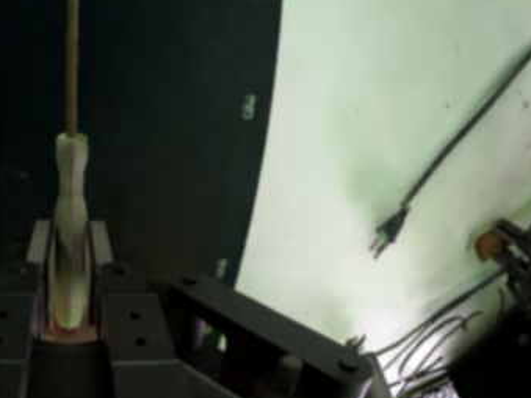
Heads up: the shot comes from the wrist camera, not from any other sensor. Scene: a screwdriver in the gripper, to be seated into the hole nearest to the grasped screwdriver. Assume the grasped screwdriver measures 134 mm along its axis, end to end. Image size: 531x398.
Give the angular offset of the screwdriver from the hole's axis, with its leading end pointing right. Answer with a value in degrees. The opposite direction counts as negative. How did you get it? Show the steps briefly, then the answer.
Leading end at (68, 319)
50 mm back along its center line: (69, 208)
If it were straight, that would be at (68, 221)
The difference has a component of 1.7 px right
At about 2.96 px/mm, that's 1.7 / 2.96 = 0.6 mm
Its tail end leans asin(0.6 / 50) = 1° that way, so its leading end points left
=> -1
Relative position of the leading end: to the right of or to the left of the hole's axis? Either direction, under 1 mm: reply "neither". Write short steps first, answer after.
Leading end at (68, 319), hole at (64, 323)
Gap along the axis ≈ 2.9 mm
Pushed straight in, it lands at (68, 324)
Its miss has a component of 3.9 px right
Scale that way ≈ 2.45 px/mm
Offset = 3.9 / 2.45 = 1.6 mm
=> Right
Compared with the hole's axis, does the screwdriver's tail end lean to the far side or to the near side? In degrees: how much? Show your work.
Leading end at (68, 319)
50 mm back along its center line: (69, 208)
If it were straight, that would be at (68, 221)
The difference has a component of 14.4 px to the far side
At about 1.75 px/mm, that's 14.4 / 1.75 = 8.2 mm
Its tail end leans asin(8.2 / 50) = 9° that way, so its leading end points to the near side
=> 9 degrees to the far side
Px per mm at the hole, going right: 2.5
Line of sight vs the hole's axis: 40 degrees
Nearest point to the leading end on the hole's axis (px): (64, 319)
